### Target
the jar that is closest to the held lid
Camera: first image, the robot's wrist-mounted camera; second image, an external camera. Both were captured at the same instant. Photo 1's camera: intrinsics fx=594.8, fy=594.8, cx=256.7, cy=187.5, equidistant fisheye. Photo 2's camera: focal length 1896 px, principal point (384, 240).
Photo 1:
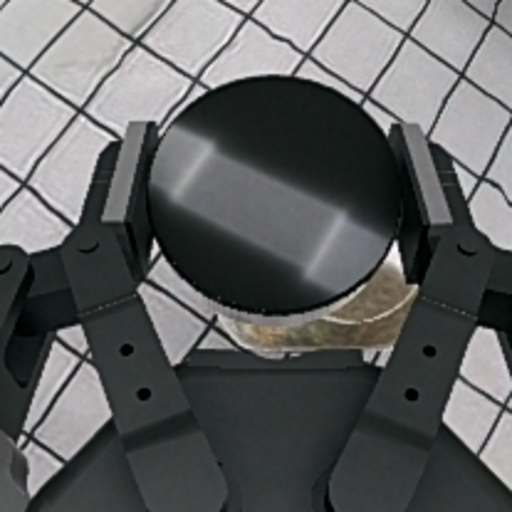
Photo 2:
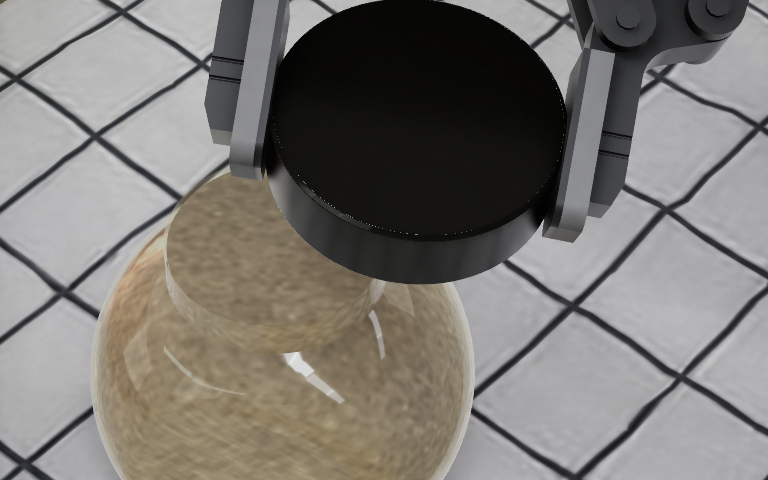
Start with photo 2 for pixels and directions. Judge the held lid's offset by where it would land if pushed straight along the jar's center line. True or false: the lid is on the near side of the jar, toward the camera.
True
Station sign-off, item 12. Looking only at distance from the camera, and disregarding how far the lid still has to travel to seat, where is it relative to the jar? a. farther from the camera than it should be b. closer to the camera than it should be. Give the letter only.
b
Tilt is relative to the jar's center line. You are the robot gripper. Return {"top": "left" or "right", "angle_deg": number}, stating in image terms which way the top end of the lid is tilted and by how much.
{"top": "right", "angle_deg": 5}
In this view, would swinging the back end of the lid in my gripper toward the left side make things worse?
No
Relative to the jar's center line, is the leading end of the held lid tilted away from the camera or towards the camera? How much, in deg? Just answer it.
9 degrees away
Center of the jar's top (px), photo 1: (355, 242)
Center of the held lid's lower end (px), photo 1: (273, 209)
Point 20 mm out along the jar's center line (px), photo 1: (373, 232)
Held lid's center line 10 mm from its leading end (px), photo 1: (274, 195)
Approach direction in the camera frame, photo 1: [-0.11, 0.24, 0.96]
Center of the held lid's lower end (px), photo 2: (410, 161)
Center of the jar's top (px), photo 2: (275, 238)
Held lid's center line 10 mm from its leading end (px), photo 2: (415, 133)
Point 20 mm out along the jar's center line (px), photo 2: (271, 179)
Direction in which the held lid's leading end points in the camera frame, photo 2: [-0.09, 0.54, 0.84]
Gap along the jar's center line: 33.9 mm
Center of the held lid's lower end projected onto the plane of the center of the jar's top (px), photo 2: (409, 263)
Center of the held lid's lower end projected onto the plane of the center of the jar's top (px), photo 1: (259, 230)
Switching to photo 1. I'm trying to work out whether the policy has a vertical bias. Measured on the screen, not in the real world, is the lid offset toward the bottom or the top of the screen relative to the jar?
Top
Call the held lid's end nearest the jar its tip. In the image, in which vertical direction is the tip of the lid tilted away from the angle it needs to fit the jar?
Down
